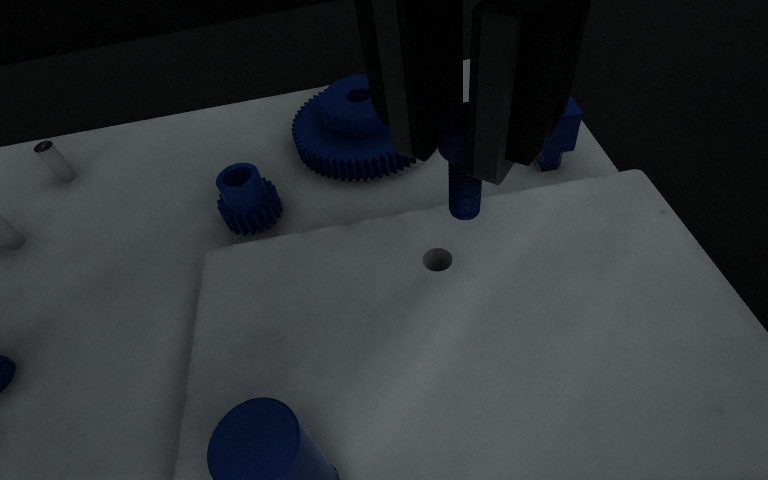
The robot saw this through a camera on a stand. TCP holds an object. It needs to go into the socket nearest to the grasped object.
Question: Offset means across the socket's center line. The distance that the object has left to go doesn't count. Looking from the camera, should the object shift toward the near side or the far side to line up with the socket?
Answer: Far side
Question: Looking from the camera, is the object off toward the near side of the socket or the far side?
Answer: Near side
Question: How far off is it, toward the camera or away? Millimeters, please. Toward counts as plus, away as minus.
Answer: +2 mm
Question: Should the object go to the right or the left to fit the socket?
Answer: It should go to the left.
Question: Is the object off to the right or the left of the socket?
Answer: It's off to the right.
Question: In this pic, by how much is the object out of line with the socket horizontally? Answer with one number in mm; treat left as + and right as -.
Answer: -8 mm
